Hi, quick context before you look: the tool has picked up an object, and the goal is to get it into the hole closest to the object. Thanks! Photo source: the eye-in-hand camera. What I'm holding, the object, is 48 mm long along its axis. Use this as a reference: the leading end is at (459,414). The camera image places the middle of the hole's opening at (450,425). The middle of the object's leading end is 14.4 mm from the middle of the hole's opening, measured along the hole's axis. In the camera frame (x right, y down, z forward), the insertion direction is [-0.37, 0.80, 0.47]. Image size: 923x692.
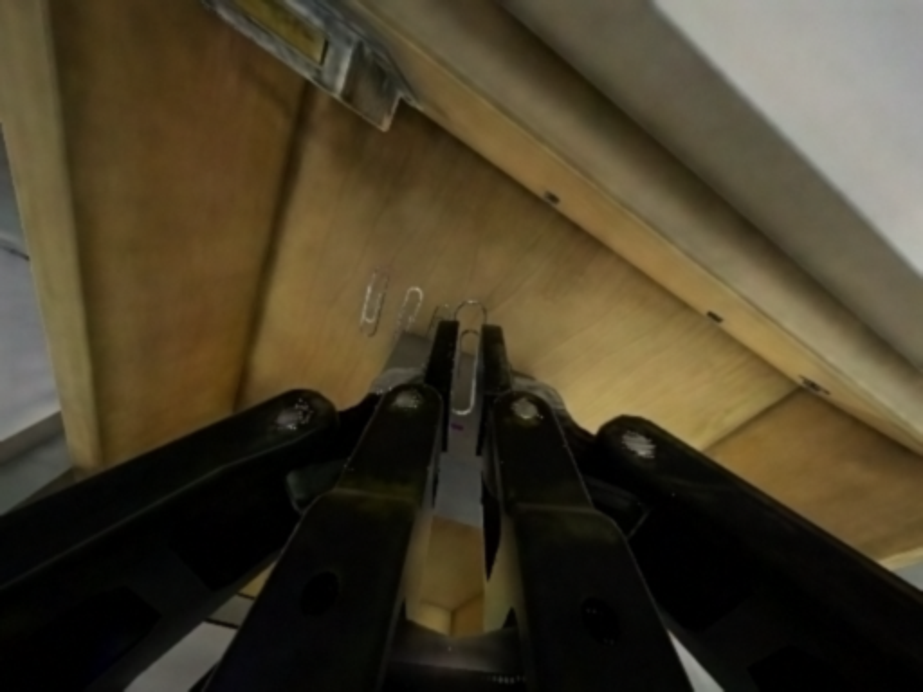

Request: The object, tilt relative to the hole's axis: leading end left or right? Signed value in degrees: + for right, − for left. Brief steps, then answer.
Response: Leading end at (459,414)
30 mm back along its center line: (466,349)
If it were straight, that would be at (491,355)
The difference has a component of 24.9 px left
At about 2.85 px/mm, that's 24.9 / 2.85 = 8.7 mm
Its back end leans asin(8.7 / 30) = 17° that way, so its leading end points right
So: 17

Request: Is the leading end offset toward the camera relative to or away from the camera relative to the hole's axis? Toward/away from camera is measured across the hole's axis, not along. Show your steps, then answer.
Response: Leading end at (459,414), hole at (450,425)
Gap along the axis ≈ 14.4 mm
Pushed straight in, it lands at (447,437)
Its miss has a component of 11.9 px toward the camera
Scale that way ≈ 1.66 px/mm
Offset = 11.9 / 1.66 = 7.2 mm
So: toward
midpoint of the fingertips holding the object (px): (468,345)
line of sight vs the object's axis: 48°
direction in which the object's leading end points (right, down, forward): [-0.08, 0.88, 0.48]
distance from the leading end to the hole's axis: 7.3 mm
